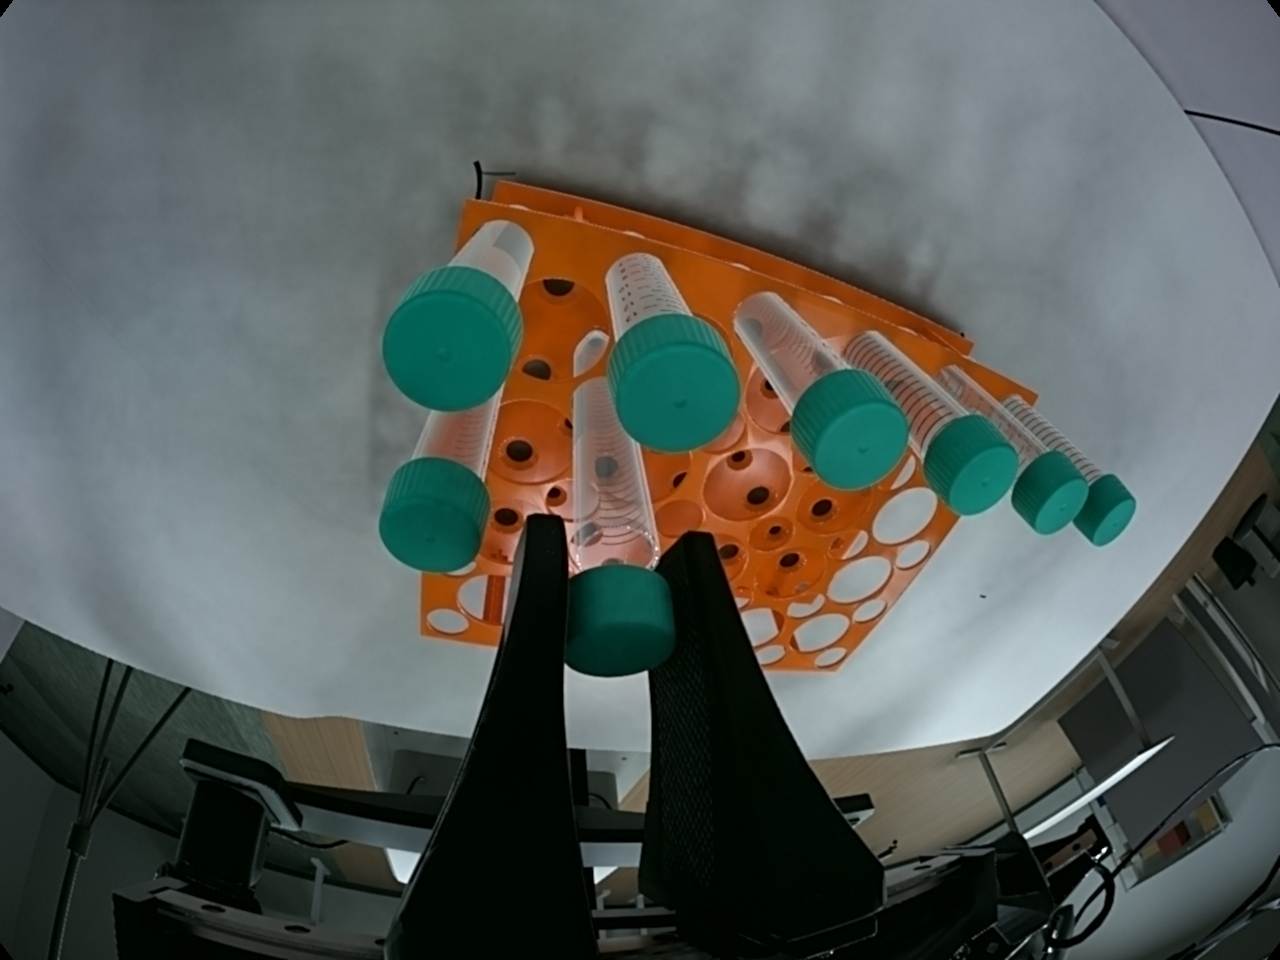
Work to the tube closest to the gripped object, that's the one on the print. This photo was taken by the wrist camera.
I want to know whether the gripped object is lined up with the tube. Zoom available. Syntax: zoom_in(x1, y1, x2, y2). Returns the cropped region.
zoom_in(510, 510, 720, 720)
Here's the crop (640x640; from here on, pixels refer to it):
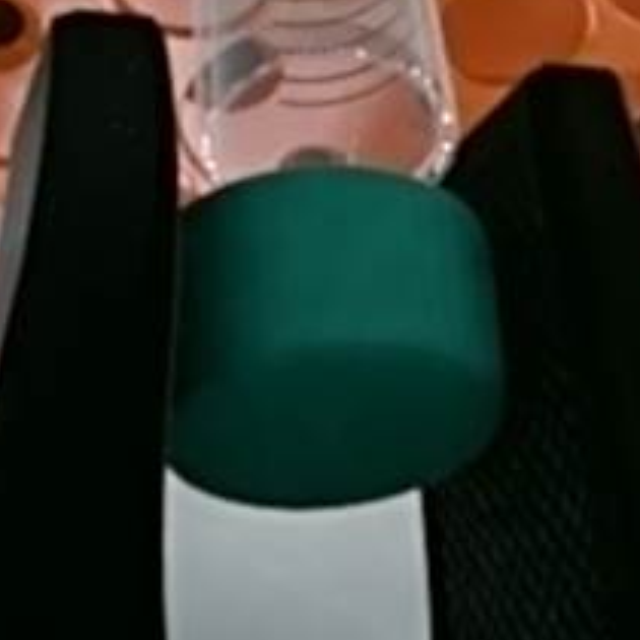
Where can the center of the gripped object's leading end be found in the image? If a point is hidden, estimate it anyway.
(310, 273)
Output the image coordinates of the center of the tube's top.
(327, 143)
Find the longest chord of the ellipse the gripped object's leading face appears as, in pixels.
357
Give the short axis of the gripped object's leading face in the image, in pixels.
203
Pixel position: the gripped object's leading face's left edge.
(132, 292)
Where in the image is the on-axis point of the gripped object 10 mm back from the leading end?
(328, 417)
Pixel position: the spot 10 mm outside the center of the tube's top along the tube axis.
(340, 263)
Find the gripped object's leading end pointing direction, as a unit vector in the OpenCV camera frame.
[-0.13, -0.67, 0.73]
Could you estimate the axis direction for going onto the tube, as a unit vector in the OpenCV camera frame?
[-0.10, -0.60, 0.79]
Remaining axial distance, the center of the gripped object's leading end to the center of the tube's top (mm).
9.1 mm
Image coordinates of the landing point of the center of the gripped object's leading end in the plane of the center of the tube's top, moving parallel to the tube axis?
(301, 164)
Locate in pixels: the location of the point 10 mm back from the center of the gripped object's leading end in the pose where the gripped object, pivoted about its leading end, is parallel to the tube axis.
(322, 408)
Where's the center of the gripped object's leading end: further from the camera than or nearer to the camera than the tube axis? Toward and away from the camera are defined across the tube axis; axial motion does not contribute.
further
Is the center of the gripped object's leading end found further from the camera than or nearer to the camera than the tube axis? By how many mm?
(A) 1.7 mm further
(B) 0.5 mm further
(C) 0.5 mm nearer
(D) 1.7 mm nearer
A
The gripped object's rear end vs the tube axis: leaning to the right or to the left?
right
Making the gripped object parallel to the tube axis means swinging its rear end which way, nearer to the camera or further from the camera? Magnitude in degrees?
6° nearer
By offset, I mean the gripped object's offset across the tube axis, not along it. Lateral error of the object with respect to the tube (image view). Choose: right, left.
Left
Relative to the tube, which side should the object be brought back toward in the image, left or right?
Right
